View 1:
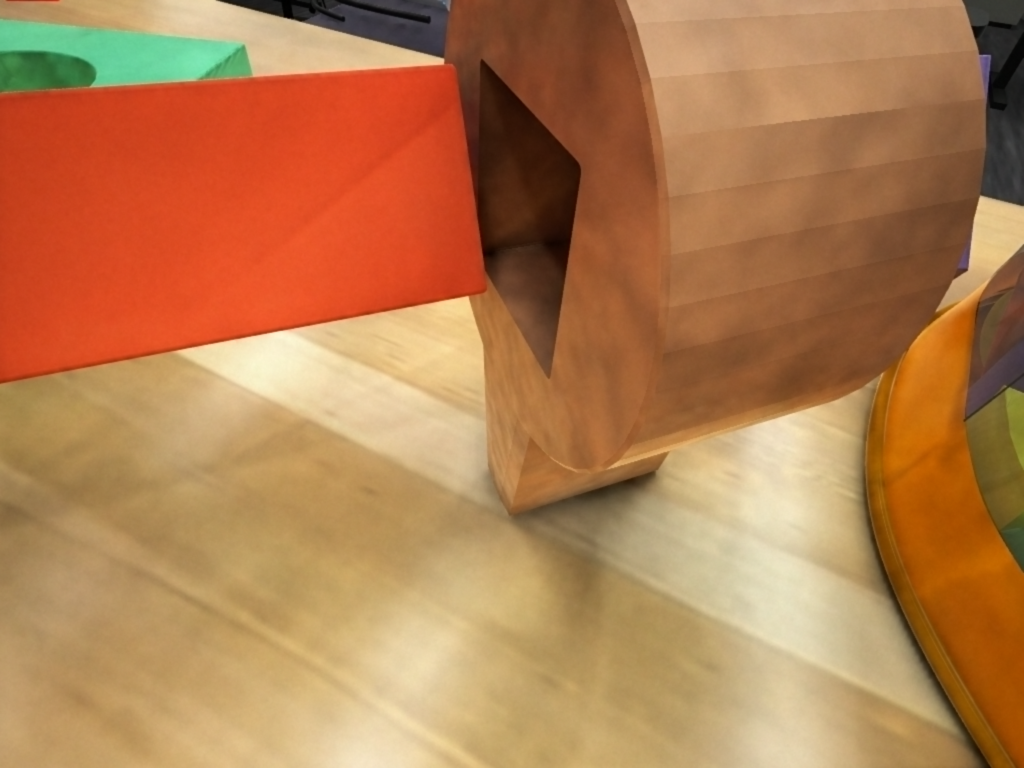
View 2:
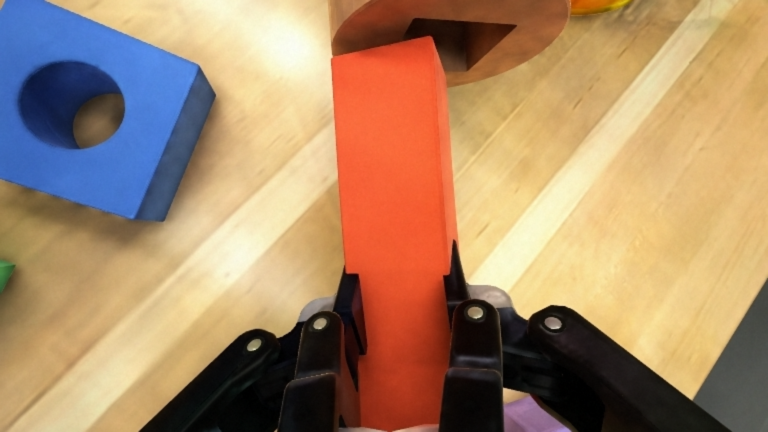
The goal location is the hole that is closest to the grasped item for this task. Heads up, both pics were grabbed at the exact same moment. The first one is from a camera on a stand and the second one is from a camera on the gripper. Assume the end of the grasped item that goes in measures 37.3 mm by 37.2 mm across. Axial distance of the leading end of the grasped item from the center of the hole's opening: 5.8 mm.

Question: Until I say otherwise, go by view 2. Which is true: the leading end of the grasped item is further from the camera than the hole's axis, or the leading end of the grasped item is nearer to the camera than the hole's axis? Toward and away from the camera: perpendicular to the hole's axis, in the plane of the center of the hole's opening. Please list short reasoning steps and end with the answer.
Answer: View 2: leading end at (392, 66), hole at (444, 49)
View 1: leading end at (448, 190), hole at (515, 222)
Let g be the gap along the axis, d the offset away from view 2's camera, and s the offset to the right in view 2
s ≈ -20.7 mm
In view 2 it looks 3.0 mm out along the axis: 0.91 g + 0.41 d + 0.03 s = 3.0
In view 1 it looks -8.1 mm across the axis (down is positive): 0.98 d + 0.2 s = -8.1
Solving: g = 5.8 mm, d = -4.0 mm
=> nearer
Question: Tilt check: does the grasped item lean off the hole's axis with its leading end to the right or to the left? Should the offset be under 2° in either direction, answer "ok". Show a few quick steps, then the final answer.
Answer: Leading end at (392, 66)
50 mm back along its center line: (402, 194)
If it were straight, that would be at (403, 194)
The difference has a component of 0.7 px to the left
At about 2.57 px/mm, that's 0.7 / 2.57 = 0.3 mm
Its back end leans asin(0.3 / 50) = 0° that way
=> ok
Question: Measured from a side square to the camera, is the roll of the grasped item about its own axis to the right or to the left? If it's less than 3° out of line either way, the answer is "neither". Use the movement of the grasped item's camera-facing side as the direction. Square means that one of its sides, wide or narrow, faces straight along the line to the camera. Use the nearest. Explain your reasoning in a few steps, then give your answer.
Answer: Across its leading end, its midline runs from (349, 75) to (440, 57)
Square to the camera, that would run from (346, 71) to (440, 62)
So it's rolled about 13° to the left
=> left
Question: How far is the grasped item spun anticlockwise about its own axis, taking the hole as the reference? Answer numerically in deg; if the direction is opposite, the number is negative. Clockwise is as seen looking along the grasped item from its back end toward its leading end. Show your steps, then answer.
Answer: Across its leading end, its midline runs from (349, 75) to (440, 57)
Matched to the hole, that would run from (346, 65) to (436, 68)
So it's rolled about 31° anticlockwise
=> 31
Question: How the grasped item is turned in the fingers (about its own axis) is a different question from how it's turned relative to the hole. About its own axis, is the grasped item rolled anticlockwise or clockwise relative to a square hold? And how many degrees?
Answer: 8° anticlockwise
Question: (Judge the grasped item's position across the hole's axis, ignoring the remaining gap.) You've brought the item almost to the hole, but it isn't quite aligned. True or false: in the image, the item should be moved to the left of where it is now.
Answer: False
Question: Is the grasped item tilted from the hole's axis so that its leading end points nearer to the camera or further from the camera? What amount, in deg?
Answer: 0°
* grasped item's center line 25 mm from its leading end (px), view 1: (317, 206)
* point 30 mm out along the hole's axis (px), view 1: (338, 250)
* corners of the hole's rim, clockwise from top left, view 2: (413, 17), (519, 24), (466, 71), (383, 69)
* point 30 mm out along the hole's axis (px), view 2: (451, 124)
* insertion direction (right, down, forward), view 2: [-0.08, -1.00, 0.02]
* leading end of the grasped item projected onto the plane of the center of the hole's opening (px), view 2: (391, 52)
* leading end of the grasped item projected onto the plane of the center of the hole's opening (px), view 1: (476, 186)
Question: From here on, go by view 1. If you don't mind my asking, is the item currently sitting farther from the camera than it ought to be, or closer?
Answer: farther
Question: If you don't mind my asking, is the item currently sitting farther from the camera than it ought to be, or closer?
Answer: farther
